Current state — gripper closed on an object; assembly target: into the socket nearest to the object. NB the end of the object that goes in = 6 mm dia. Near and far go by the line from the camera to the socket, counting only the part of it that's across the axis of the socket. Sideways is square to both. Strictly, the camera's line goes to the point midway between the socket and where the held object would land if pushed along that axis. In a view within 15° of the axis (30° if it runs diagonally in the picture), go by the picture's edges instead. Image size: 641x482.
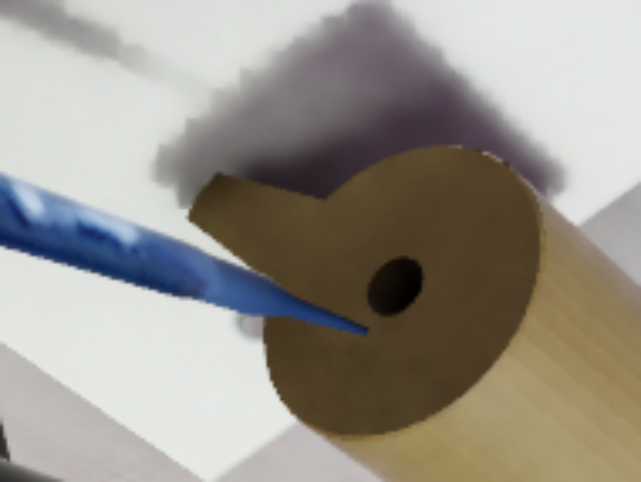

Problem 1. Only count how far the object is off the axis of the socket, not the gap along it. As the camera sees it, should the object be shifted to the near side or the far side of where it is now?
the far side

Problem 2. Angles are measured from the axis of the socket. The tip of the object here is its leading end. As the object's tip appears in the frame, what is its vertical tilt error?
Tip tilted up

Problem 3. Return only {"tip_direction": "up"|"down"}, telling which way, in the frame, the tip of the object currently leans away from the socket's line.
{"tip_direction": "up"}
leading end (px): (366, 331)
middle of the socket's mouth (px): (394, 286)
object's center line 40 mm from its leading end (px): (89, 239)
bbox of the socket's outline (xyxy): [367, 257, 423, 316]
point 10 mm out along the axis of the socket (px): (344, 245)
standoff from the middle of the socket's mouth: 2 mm
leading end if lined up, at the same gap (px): (383, 277)
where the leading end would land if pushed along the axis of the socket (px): (377, 340)
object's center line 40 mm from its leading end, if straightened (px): (140, 155)
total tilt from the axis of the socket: 14 deg
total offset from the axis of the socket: 7 mm
